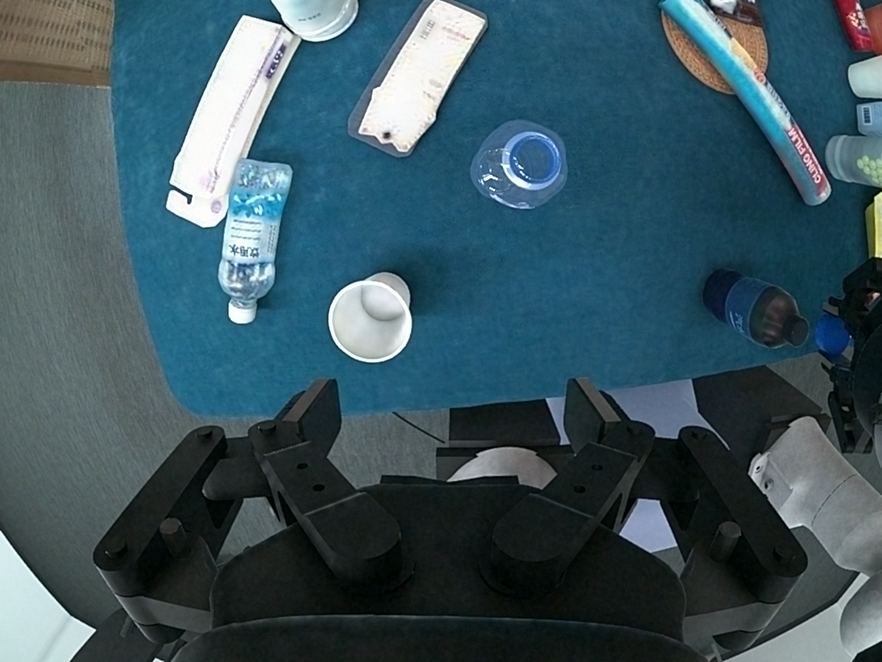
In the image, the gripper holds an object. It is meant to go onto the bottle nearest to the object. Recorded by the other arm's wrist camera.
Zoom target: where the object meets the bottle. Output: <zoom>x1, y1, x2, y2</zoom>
<zoom>760, 260, 880, 380</zoom>
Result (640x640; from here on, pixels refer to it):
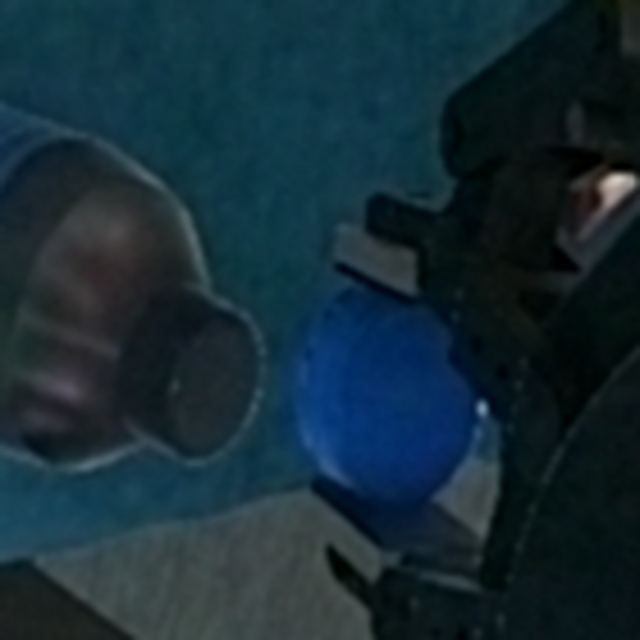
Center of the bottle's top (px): [219, 390]
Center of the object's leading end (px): [378, 381]
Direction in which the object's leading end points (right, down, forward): [0.45, -0.22, 0.86]
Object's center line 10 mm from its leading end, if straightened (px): [419, 404]
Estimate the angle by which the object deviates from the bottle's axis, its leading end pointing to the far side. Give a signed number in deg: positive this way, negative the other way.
26
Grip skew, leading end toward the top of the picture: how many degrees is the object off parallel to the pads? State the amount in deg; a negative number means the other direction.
0
